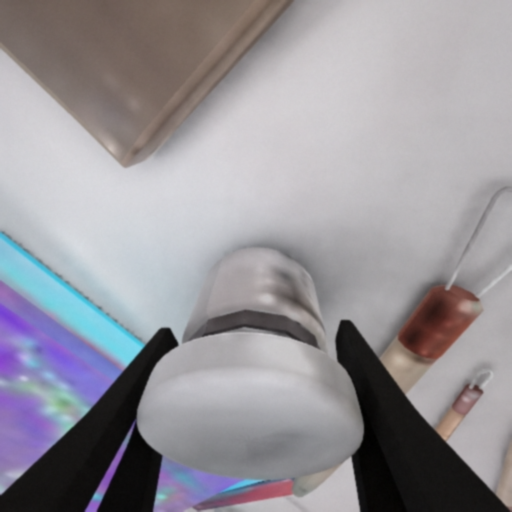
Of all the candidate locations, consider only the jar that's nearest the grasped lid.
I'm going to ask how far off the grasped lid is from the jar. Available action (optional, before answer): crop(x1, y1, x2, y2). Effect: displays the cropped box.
crop(100, 200, 380, 480)
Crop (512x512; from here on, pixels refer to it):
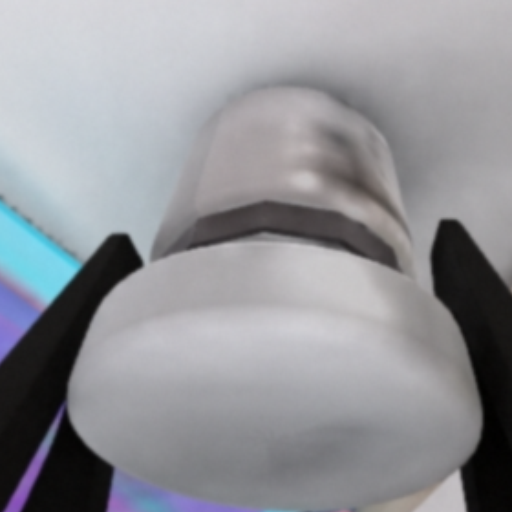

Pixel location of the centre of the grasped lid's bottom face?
(276, 365)

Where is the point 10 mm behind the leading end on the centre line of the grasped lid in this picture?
(271, 433)

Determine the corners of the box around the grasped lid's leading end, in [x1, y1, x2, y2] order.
[91, 242, 466, 447]

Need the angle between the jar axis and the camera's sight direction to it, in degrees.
54.5 degrees

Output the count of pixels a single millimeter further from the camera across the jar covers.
3.2

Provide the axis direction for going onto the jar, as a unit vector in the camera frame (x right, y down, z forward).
[0.05, -0.49, 0.87]

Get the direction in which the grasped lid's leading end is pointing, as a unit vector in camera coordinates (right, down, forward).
[0.04, -0.55, 0.83]

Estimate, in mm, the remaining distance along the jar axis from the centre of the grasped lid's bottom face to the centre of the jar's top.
14.9 mm

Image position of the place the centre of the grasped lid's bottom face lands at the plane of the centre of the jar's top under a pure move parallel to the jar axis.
(281, 290)

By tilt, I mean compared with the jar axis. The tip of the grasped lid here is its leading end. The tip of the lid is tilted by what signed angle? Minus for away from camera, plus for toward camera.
+3.9°

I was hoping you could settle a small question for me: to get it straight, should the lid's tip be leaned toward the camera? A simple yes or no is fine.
No

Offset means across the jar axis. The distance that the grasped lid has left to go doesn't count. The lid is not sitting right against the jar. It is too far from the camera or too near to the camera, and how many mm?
Too near to the camera, by 10.8 mm.

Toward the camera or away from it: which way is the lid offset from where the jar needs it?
Toward
